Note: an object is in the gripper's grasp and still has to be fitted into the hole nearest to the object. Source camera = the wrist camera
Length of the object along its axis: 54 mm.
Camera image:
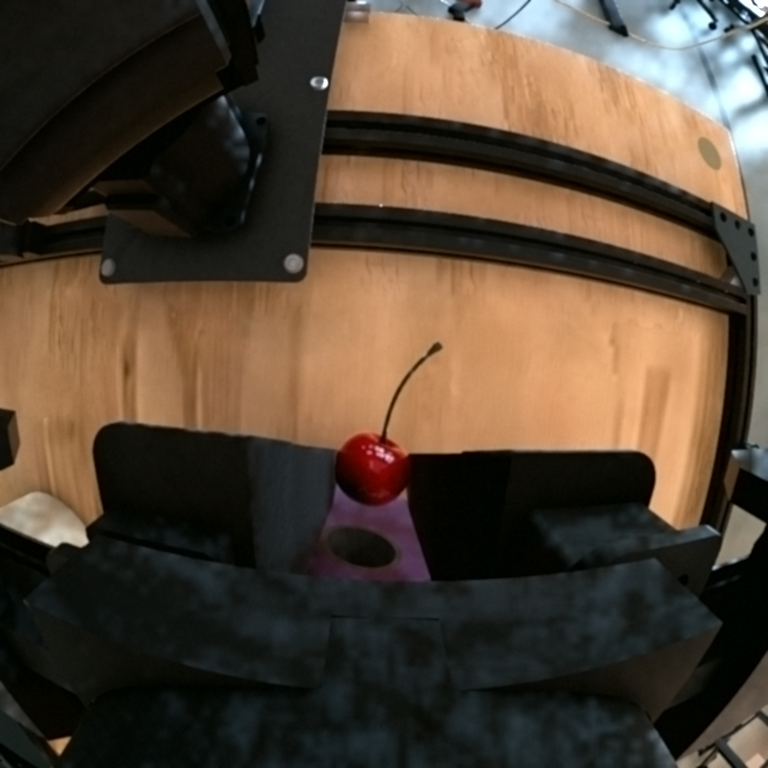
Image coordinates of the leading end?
[358, 497]
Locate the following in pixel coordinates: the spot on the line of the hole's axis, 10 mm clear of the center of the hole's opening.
[367, 520]
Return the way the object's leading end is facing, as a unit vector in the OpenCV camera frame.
[-0.41, 0.91, 0.09]
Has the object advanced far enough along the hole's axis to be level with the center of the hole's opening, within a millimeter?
No
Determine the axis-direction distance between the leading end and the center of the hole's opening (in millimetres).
18
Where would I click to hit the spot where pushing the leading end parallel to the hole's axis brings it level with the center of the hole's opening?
[347, 547]
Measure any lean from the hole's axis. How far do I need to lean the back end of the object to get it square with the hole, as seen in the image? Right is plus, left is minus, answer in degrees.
-11°
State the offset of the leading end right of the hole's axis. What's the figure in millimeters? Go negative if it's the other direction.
-4
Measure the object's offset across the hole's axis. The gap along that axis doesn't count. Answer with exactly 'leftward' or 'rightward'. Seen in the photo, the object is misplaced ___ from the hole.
leftward
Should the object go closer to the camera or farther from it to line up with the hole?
Farther
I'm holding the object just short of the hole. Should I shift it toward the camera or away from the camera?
I should shift it away from the camera.
